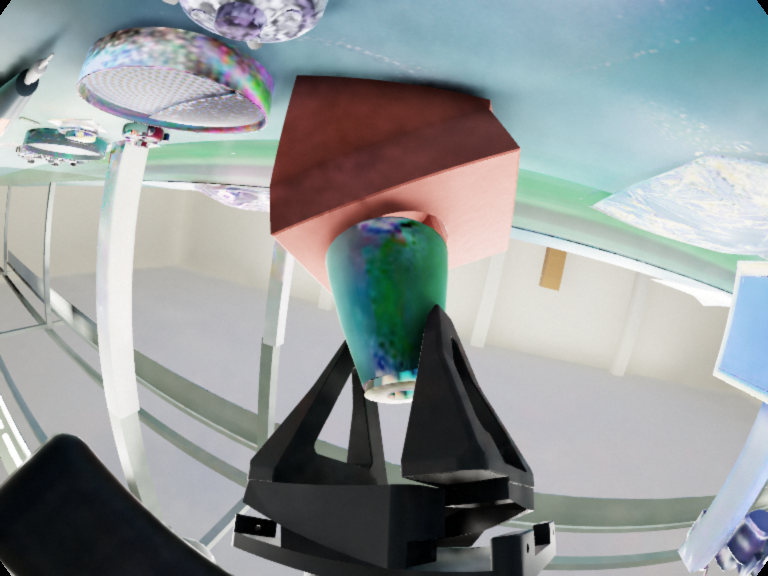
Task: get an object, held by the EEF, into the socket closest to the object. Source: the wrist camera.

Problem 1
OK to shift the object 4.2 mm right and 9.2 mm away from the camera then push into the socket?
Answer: No. Swing the object's tail end 8 degrees right and 9 degrees away from the camera, pivoting on its leading end. Then make that move, and guide it straight in.
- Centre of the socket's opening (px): x=392, y=250
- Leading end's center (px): x=386, y=256
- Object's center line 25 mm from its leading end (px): x=390, y=297
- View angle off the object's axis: 50 degrees
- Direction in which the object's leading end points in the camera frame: [-0.07, -0.82, 0.57]
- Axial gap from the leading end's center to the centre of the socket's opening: 8.3 mm
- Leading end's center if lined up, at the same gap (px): x=396, y=262
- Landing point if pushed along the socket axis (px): x=382, y=243
